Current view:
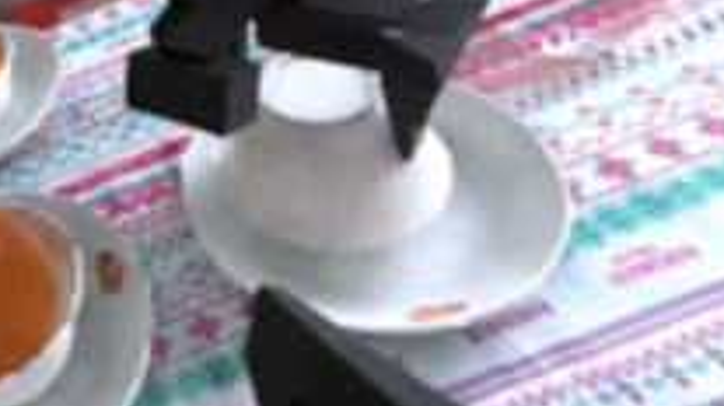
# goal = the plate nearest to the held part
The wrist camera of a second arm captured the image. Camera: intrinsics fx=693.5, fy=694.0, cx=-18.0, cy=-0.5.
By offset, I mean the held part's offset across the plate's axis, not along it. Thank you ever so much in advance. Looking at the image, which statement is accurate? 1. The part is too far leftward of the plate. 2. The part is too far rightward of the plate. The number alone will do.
1
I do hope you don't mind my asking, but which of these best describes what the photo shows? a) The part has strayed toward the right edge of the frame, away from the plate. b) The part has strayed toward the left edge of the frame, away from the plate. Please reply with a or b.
b
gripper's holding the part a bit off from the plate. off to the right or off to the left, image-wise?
to the left
